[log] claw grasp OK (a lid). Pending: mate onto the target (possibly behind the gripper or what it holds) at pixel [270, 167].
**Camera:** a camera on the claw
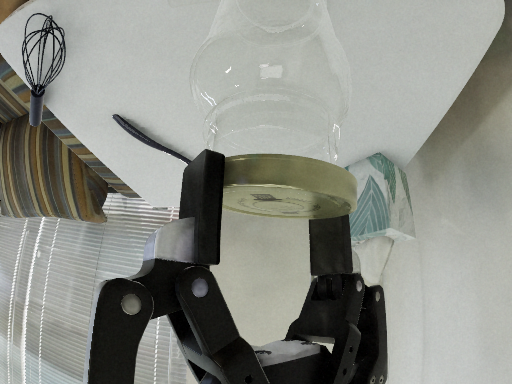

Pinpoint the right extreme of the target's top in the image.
(336, 169)
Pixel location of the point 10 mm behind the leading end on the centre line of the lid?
(277, 205)
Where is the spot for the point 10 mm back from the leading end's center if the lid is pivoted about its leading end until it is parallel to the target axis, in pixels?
(278, 204)
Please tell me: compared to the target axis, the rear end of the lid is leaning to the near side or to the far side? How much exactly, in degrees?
Far side, 10°
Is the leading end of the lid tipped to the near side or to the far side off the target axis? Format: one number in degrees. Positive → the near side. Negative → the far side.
+10
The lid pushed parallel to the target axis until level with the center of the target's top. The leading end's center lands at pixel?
(279, 167)
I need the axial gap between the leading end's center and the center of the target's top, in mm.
7.5 mm
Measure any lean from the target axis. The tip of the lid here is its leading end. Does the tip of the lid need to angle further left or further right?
Further left
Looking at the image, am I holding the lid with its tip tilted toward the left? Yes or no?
No
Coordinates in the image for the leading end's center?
(279, 182)
